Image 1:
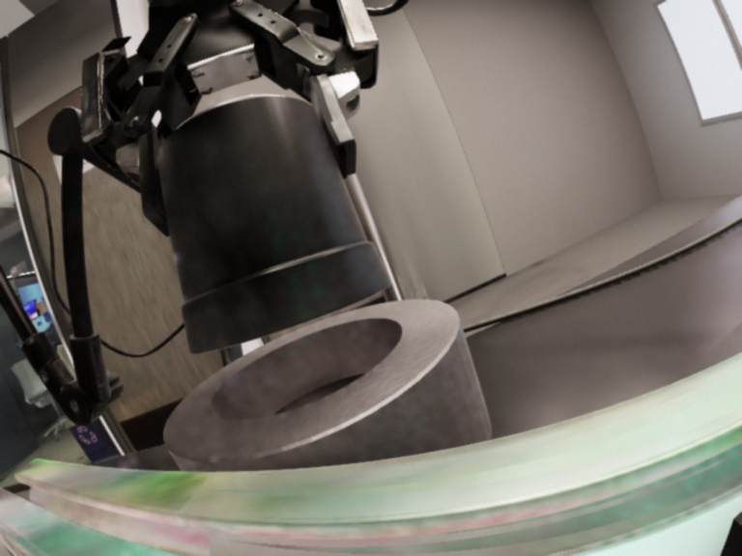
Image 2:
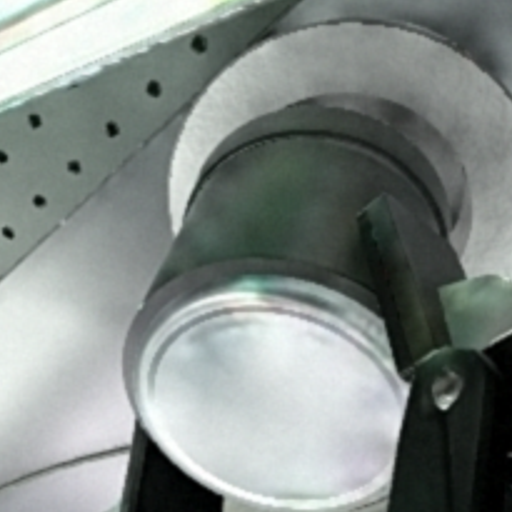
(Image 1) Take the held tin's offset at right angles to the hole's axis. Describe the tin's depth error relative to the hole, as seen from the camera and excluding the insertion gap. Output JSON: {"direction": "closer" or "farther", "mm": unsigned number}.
{"direction": "closer", "mm": 6}
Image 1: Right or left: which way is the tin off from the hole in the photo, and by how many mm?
Right, 2 mm
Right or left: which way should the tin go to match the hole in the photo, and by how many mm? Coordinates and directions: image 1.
Left, 2 mm
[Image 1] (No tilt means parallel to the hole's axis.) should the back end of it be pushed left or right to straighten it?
left
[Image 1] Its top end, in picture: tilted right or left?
right
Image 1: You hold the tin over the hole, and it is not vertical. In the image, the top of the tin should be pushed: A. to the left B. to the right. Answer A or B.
A
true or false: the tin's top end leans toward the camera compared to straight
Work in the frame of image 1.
false
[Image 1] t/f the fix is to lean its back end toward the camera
true
